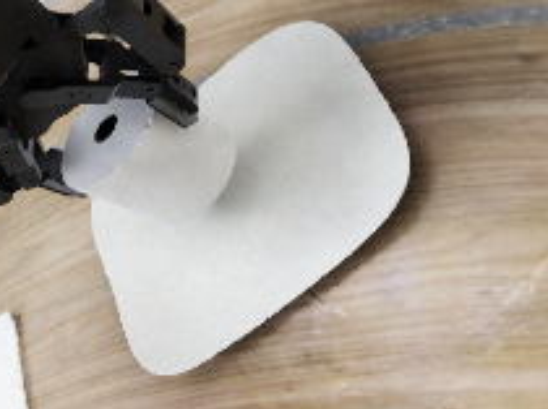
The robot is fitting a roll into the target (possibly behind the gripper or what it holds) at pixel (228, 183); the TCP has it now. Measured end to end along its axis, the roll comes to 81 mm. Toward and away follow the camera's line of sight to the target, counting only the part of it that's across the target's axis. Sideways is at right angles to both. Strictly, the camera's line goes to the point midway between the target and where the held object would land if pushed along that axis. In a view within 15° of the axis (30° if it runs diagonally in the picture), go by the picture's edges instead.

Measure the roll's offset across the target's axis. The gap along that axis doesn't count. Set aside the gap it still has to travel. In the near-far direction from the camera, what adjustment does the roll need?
Move it nearer the camera.

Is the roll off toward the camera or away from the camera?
away from the camera

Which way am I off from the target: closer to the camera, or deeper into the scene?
Deeper into the scene.

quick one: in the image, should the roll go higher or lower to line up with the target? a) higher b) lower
a

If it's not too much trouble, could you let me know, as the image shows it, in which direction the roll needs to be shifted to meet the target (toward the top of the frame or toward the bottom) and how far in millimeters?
Toward the top of the frame, 8.1 mm
